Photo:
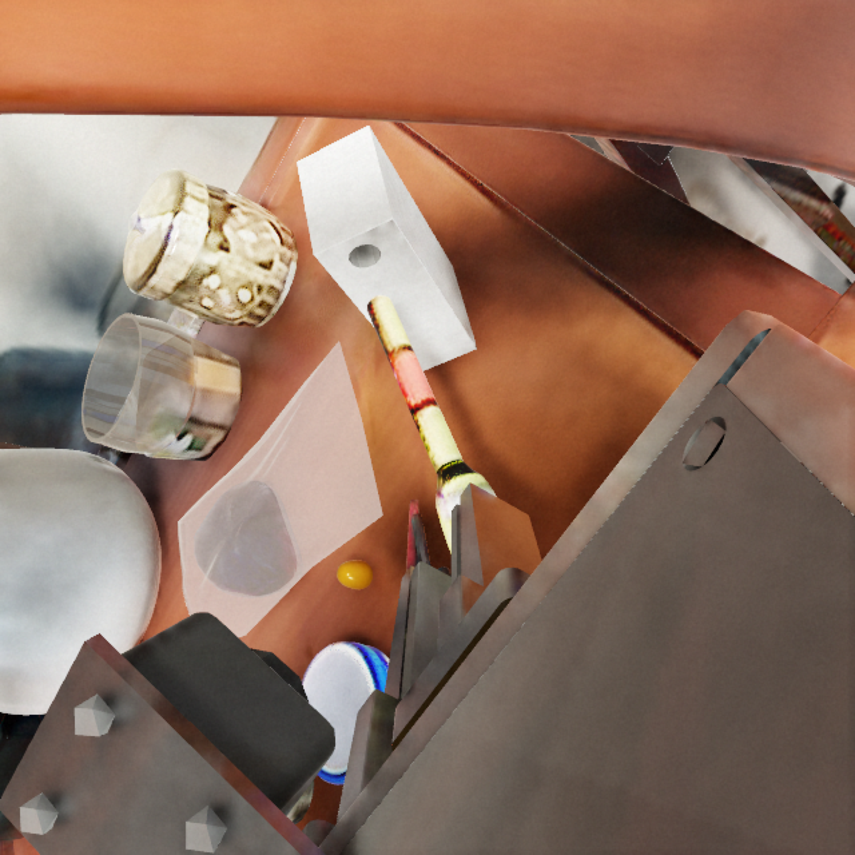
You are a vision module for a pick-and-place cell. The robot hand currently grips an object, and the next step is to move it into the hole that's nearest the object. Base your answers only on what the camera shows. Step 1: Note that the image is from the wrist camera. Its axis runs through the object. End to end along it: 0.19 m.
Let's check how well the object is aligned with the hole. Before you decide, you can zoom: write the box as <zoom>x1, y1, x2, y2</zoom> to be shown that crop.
<zoom>280, 160, 520, 400</zoom>
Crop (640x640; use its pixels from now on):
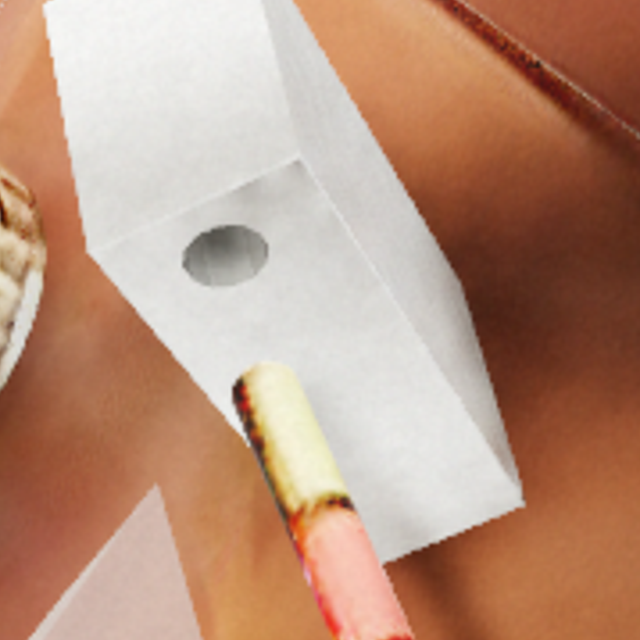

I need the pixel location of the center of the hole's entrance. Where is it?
[225, 256]

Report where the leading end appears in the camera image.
[259, 377]

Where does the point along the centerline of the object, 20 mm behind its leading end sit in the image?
[324, 526]

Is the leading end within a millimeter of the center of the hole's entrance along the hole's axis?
no

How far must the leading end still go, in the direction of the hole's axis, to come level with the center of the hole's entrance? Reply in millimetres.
20 mm

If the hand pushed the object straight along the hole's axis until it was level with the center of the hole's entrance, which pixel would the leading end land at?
[226, 232]

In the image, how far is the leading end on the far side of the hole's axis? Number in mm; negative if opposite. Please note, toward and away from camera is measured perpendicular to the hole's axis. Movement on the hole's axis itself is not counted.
-4

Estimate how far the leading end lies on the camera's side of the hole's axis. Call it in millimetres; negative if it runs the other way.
+4

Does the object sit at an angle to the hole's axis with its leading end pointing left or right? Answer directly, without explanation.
left

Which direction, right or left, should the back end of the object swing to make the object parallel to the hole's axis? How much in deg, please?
left, 8 degrees
